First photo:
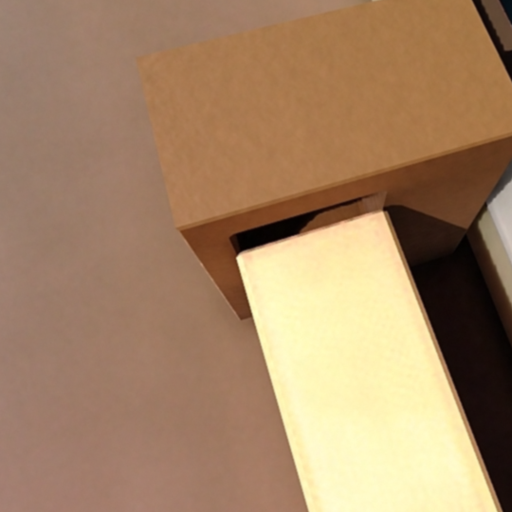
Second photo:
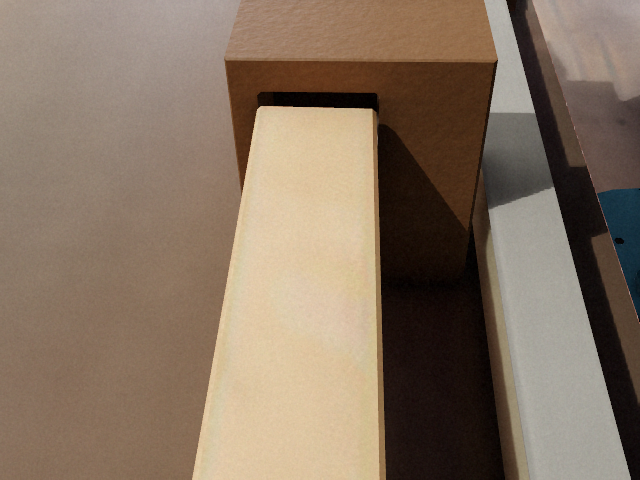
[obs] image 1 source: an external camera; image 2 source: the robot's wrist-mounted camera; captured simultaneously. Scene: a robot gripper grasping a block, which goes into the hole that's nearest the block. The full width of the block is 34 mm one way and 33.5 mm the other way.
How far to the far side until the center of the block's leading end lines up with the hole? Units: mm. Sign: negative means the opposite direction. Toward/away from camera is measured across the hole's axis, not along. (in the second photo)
-2.1

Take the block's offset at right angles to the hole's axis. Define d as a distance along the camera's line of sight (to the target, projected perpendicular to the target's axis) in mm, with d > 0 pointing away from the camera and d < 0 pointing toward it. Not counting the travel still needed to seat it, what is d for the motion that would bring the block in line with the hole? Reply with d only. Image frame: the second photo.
-2.1

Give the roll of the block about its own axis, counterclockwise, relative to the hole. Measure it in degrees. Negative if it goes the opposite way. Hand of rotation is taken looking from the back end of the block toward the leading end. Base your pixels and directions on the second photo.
-1.5

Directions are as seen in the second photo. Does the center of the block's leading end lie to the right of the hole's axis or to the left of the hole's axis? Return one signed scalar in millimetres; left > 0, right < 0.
+0.5

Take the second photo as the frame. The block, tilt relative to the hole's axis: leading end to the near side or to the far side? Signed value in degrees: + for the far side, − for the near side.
-1.0

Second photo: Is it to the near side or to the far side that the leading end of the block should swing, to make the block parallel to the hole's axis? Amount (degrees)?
Far side, 1.0°

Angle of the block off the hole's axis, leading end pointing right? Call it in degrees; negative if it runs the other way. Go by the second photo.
-0.9

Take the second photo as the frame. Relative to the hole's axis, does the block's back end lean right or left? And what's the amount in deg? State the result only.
Right, 0.9°
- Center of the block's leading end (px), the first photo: (312, 251)
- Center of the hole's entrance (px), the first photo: (311, 238)
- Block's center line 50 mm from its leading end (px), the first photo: (384, 470)
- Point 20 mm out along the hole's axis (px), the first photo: (337, 319)
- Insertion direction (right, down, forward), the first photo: [-0.32, -0.88, 0.35]
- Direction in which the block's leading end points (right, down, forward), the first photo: [-0.33, -0.88, 0.33]
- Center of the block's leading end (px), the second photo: (316, 154)
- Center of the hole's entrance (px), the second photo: (319, 143)
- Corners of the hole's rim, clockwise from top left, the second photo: (256, 91), (379, 92), (375, 189), (265, 187)
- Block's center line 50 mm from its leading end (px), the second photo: (308, 278)
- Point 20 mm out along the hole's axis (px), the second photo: (315, 185)
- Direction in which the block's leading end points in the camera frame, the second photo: [0.04, -0.70, 0.71]
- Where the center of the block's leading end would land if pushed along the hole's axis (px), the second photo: (317, 148)
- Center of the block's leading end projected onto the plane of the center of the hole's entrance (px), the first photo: (309, 242)
